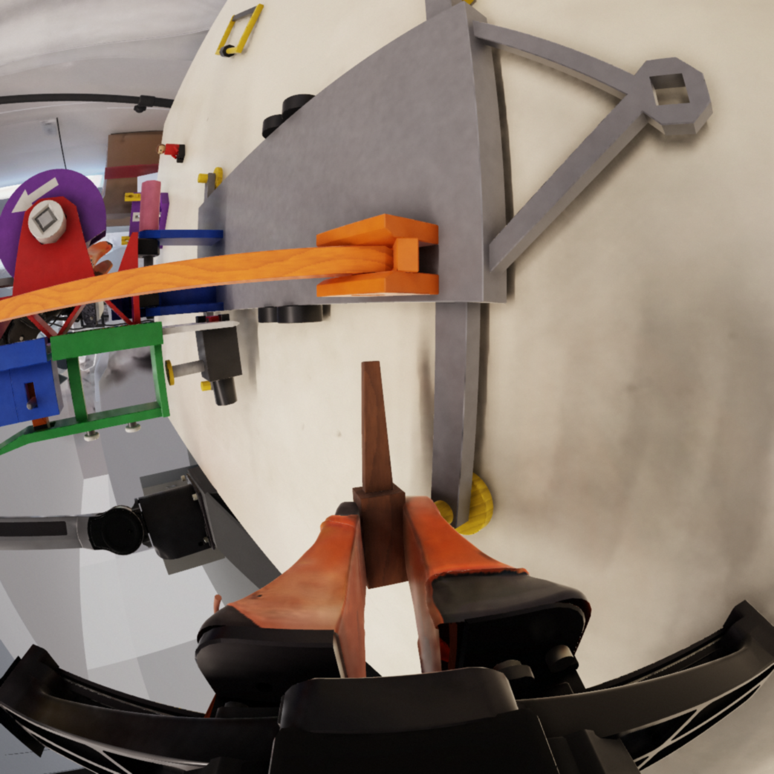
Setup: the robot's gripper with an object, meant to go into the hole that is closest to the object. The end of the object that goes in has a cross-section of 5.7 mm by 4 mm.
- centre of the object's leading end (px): (370,361)
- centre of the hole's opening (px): (367,294)
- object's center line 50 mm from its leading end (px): (379,519)
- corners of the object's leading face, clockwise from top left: (360,361), (363,361), (380,360), (376,361)
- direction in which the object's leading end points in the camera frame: [-0.05, -1.00, -0.04]

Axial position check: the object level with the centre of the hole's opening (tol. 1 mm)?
no
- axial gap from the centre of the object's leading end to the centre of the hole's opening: 20 mm
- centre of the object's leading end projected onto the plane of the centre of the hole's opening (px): (368,294)
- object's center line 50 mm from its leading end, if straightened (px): (376,508)

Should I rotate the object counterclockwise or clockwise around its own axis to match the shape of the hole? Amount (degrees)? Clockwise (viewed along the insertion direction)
counterclockwise, 15 deg

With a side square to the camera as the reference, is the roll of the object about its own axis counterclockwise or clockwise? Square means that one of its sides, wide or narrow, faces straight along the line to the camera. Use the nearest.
clockwise

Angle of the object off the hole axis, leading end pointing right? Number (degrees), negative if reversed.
-1

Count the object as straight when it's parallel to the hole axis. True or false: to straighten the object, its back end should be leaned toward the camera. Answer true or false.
false

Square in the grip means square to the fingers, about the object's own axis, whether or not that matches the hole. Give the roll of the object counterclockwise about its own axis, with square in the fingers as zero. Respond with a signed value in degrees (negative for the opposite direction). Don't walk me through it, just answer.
-15
